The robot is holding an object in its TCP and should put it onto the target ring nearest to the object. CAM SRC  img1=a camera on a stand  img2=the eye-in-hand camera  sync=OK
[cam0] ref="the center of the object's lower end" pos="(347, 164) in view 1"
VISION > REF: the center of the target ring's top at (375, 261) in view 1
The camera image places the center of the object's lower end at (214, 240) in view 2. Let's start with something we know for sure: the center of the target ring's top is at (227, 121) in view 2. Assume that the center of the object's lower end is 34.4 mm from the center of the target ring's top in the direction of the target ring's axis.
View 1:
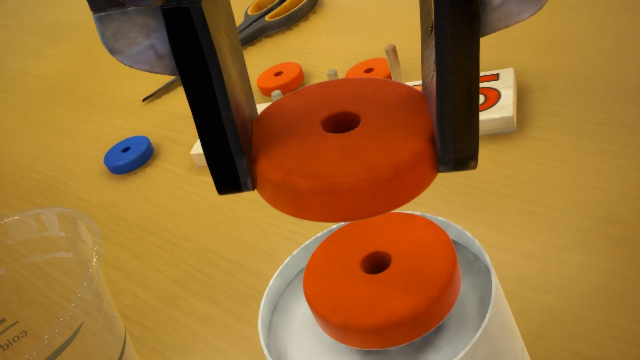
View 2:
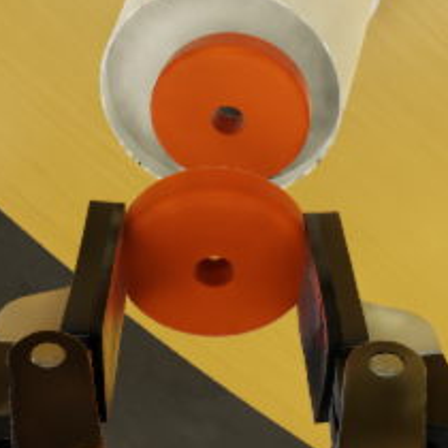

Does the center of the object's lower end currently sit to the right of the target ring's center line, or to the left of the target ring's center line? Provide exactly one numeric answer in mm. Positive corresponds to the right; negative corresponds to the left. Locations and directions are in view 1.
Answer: +1
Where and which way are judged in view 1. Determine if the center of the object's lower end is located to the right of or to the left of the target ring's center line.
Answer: Right
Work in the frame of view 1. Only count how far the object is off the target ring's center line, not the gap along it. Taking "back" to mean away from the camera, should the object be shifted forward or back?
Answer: back
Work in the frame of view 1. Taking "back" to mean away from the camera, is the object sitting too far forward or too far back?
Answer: too far forward
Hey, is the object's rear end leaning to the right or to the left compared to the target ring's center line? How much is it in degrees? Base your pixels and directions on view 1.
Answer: Right, 9°
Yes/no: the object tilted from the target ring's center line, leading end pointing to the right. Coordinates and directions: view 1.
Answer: No
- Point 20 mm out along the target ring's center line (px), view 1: (352, 198)
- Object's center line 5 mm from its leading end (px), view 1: (344, 143)
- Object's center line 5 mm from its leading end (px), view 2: (214, 256)
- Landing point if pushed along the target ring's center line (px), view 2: (237, 150)
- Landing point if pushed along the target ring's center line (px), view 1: (389, 282)
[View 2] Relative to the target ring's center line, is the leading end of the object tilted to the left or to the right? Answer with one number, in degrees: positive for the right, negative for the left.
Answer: -9
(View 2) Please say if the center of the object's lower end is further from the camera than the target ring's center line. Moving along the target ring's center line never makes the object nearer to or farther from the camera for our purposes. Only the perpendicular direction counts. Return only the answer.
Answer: Yes
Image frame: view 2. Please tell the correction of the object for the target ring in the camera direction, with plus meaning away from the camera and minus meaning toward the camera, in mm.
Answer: -7 mm
